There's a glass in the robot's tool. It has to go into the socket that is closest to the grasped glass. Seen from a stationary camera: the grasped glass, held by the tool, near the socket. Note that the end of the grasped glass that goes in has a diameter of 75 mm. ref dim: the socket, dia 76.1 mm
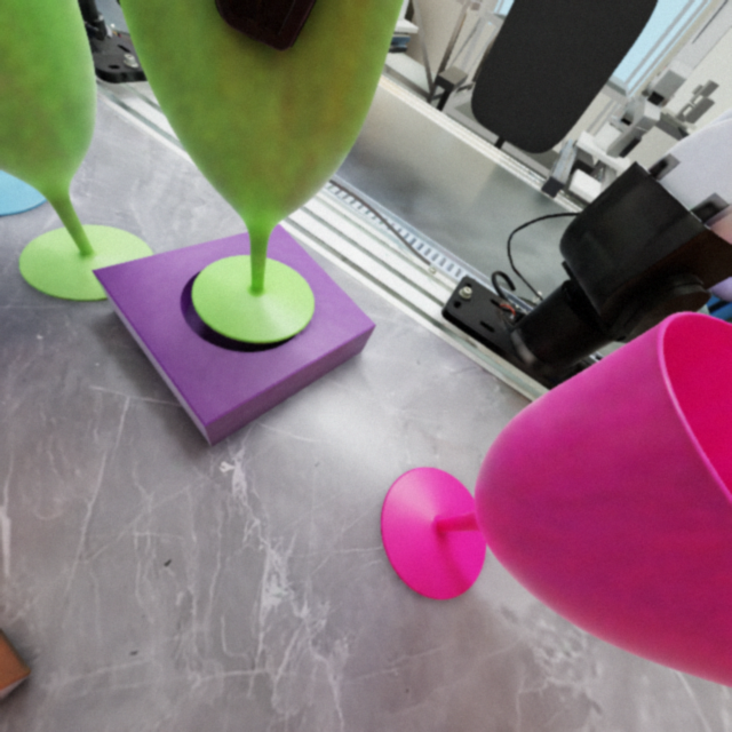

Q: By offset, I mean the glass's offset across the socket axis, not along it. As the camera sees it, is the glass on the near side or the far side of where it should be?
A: the far side
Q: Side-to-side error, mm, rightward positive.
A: 6 mm
